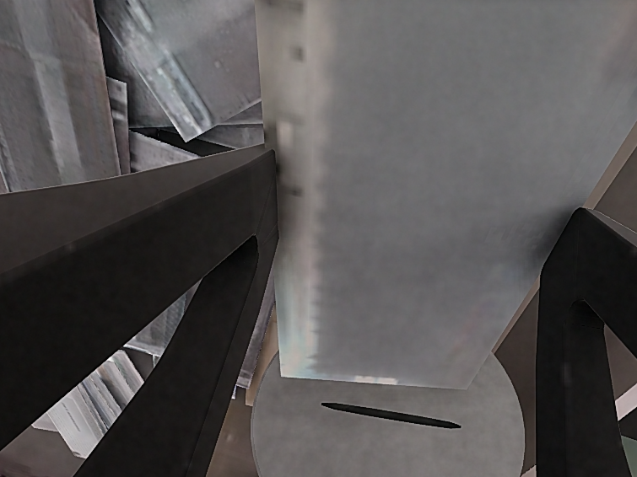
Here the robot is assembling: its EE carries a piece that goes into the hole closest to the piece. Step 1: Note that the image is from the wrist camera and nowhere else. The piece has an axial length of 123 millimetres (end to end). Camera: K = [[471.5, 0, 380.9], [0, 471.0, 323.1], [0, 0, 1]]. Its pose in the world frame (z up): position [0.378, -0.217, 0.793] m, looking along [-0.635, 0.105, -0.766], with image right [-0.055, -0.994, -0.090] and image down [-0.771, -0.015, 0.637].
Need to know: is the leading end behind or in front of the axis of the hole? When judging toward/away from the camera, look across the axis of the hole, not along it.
in front

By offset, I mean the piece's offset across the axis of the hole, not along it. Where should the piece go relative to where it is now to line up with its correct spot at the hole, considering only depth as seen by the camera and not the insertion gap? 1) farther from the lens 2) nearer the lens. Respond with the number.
1
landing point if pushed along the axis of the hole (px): (363, 432)
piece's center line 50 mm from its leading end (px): (413, 246)

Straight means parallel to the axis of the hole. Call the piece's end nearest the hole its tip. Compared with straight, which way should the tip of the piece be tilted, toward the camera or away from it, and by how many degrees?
Away from the camera, 5.3°

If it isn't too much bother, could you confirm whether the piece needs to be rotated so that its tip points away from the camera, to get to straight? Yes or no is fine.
Yes
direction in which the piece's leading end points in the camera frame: [-0.14, 0.57, 0.81]

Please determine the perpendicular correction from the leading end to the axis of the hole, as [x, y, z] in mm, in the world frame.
[0.8, -8.9, -7.1]

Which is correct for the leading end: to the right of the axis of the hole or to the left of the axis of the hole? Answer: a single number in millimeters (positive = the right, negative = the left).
-7.3

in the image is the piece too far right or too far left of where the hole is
too far left

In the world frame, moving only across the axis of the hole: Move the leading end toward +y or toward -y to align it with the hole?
-y
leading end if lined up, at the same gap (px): (411, 361)
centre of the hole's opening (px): (391, 415)

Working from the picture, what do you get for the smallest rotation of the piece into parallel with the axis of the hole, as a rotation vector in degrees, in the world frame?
[-1, -5, 1]

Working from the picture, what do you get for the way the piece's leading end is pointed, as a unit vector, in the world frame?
[-0.94, 0.21, -0.25]
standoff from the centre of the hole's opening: 43.5 mm

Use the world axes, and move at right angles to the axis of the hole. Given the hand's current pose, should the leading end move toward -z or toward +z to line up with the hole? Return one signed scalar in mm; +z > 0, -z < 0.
-7.1
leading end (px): (375, 382)
